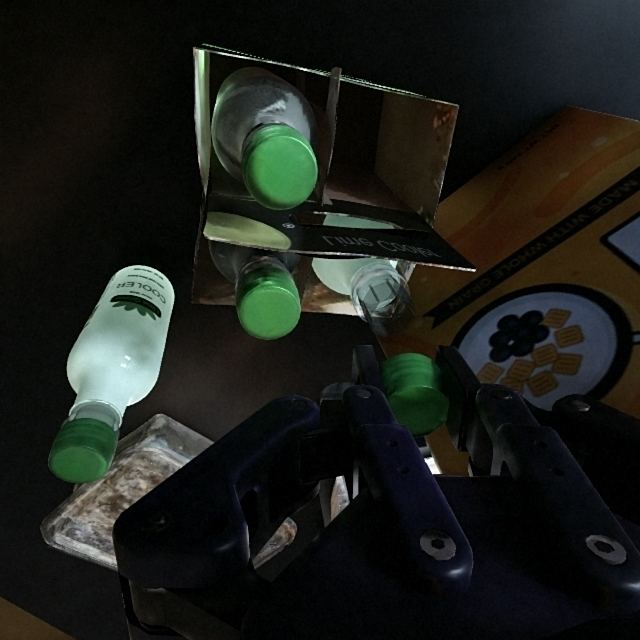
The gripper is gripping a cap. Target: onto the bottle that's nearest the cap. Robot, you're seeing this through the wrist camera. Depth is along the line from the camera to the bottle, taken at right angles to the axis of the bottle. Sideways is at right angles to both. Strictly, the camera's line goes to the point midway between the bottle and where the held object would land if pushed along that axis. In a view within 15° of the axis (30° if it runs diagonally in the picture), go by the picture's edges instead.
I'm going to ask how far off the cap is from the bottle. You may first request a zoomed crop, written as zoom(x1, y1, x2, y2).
zoom(280, 250, 490, 460)
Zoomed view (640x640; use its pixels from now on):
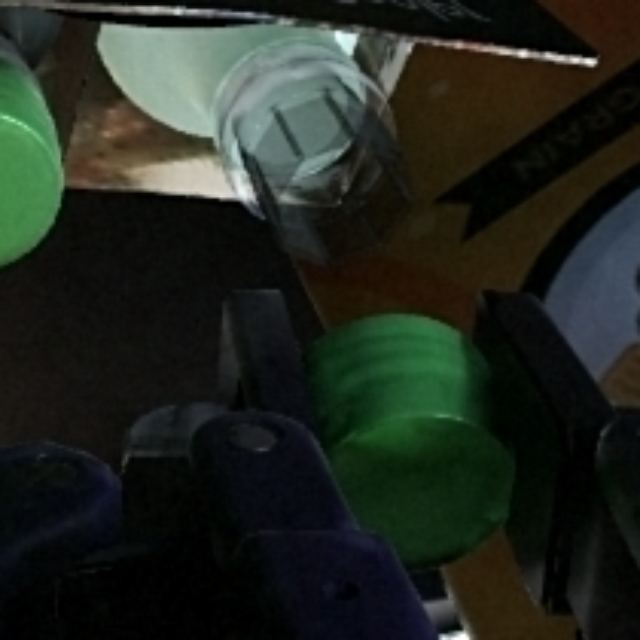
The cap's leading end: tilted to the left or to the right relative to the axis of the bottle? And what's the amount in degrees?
9° right
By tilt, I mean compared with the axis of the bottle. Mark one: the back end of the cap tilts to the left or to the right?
left
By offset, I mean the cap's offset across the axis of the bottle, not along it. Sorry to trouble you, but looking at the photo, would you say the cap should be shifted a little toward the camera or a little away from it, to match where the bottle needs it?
toward
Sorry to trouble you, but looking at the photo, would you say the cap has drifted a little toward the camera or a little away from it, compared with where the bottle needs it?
away
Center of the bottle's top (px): (342, 202)
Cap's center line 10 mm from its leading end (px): (397, 452)
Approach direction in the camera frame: [-0.16, -0.51, 0.84]
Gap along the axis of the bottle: 30.6 mm
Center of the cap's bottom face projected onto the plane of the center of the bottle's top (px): (313, 257)
